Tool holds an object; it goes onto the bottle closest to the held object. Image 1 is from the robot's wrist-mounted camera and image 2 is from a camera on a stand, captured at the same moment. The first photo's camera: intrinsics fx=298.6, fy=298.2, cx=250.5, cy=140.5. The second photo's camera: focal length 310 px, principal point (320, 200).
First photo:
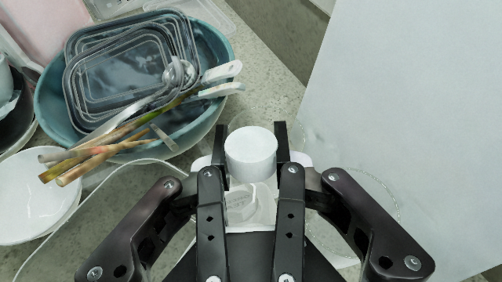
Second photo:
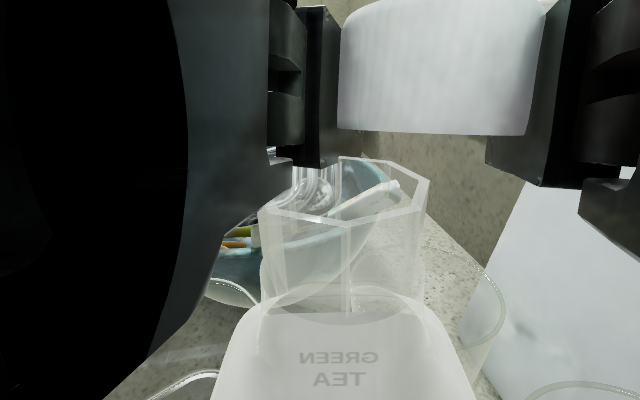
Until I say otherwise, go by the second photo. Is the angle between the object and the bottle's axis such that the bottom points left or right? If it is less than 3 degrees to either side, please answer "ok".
ok
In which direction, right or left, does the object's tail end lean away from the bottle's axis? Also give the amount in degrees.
Right, 1 degree
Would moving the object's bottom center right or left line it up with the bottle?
Left
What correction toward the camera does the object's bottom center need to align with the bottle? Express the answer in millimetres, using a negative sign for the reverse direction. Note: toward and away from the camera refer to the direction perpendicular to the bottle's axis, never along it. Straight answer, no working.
15.8
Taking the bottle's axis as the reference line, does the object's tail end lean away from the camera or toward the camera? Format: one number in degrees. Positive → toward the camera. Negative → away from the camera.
-12
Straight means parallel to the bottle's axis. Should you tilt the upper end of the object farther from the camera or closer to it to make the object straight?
closer
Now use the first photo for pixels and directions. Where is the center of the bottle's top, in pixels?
(235, 192)
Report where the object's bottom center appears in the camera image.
(252, 163)
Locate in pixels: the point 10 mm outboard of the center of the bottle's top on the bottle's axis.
(233, 185)
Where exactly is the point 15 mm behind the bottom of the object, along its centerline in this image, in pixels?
(250, 145)
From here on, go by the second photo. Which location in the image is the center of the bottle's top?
(341, 182)
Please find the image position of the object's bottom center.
(422, 130)
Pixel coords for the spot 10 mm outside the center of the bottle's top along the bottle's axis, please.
(341, 110)
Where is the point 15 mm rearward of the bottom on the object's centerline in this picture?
(433, 36)
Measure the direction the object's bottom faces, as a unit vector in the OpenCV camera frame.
[-0.03, 0.97, 0.25]
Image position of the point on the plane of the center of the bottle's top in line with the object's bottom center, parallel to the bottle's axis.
(420, 152)
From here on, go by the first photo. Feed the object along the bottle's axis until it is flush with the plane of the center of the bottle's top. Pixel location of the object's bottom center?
(252, 166)
